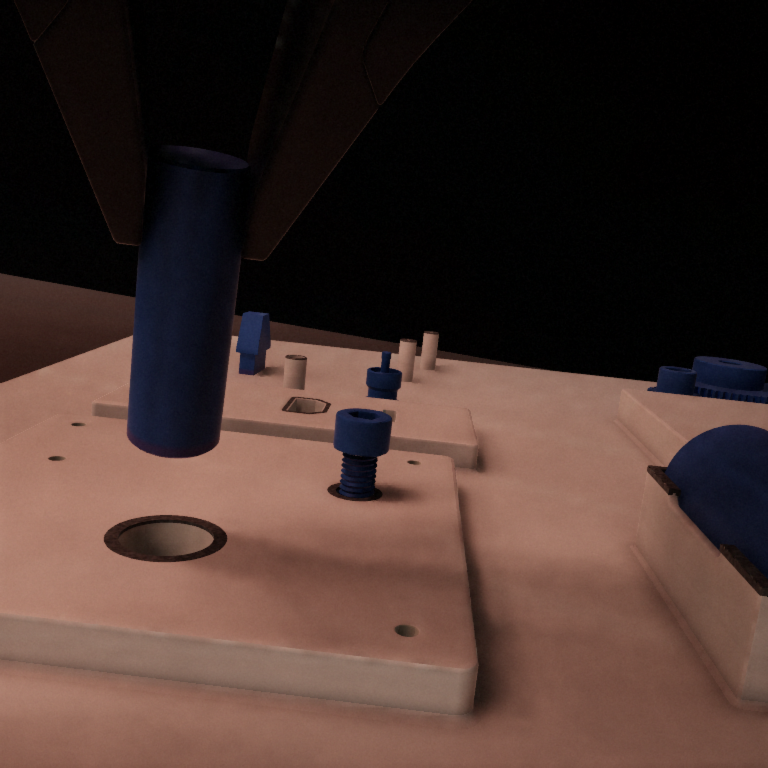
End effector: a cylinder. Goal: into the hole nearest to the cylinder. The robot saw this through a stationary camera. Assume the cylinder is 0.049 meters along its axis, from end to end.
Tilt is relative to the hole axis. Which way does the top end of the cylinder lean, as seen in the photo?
Right

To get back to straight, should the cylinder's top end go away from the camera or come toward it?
Away

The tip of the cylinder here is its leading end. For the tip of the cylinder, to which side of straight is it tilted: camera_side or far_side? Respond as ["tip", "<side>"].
["tip", "far_side"]

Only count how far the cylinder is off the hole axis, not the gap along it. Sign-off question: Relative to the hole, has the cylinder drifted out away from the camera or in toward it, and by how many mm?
In toward the camera, 2 mm
